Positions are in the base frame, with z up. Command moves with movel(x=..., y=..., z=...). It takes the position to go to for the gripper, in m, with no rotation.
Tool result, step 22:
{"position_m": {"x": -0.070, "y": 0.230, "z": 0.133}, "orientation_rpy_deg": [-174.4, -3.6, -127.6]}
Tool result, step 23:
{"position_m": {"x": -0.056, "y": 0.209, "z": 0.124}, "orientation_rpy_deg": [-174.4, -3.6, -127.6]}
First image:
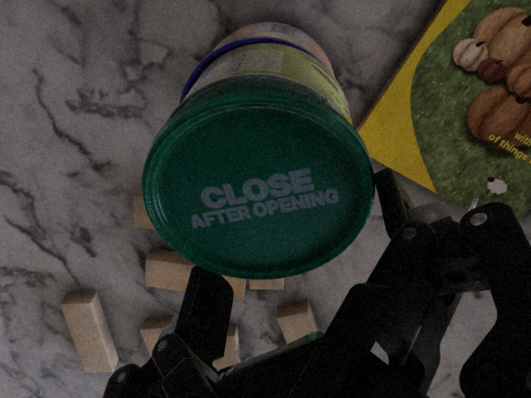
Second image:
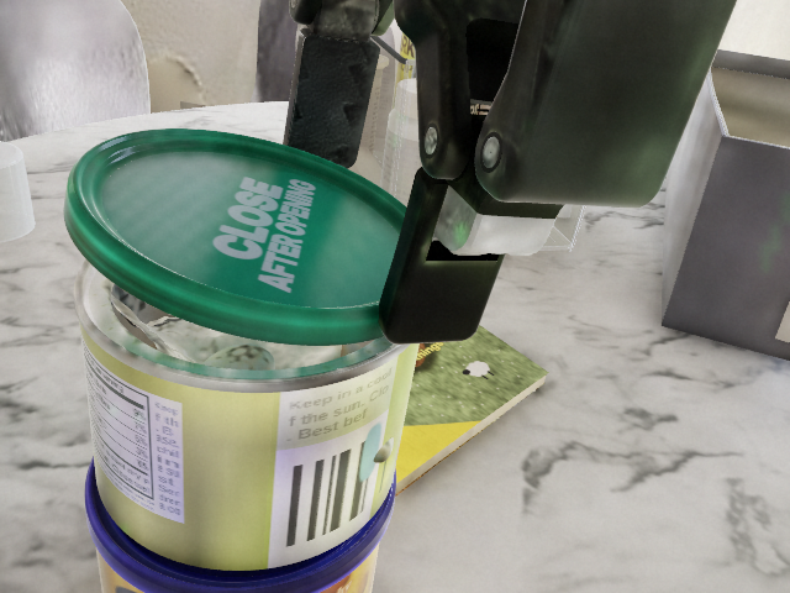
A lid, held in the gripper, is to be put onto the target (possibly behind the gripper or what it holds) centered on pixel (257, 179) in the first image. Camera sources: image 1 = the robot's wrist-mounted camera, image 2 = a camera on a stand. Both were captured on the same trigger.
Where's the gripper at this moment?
{"x": -0.056, "y": 0.209, "z": 0.124}
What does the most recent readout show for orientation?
[-174.4, -3.6, -127.6]
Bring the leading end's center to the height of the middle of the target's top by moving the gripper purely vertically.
movel(x=-0.056, y=0.209, z=0.113)
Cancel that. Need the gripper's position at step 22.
{"x": -0.070, "y": 0.230, "z": 0.133}
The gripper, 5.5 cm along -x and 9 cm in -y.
movel(x=-0.111, y=0.119, z=0.124)
